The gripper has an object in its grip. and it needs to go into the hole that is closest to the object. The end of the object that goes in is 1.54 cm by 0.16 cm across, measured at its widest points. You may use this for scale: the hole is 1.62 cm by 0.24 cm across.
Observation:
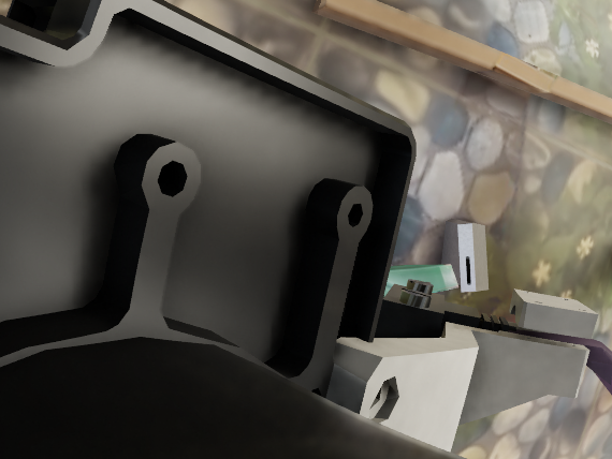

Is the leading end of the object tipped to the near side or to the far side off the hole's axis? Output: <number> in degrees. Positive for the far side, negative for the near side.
-4.1
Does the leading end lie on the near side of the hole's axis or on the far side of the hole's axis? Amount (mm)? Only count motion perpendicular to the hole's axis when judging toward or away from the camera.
near side, 1 mm
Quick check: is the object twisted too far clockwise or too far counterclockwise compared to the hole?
counterclockwise
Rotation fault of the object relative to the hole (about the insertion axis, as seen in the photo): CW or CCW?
CCW
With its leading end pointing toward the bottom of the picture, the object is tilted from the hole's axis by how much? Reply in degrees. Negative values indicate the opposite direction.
-1.0
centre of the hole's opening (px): (468, 270)
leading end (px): (454, 276)
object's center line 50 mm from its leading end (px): (414, 279)
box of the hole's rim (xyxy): [466, 258, 470, 283]
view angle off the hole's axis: 17.9°
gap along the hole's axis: 30 mm
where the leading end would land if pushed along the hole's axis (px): (469, 275)
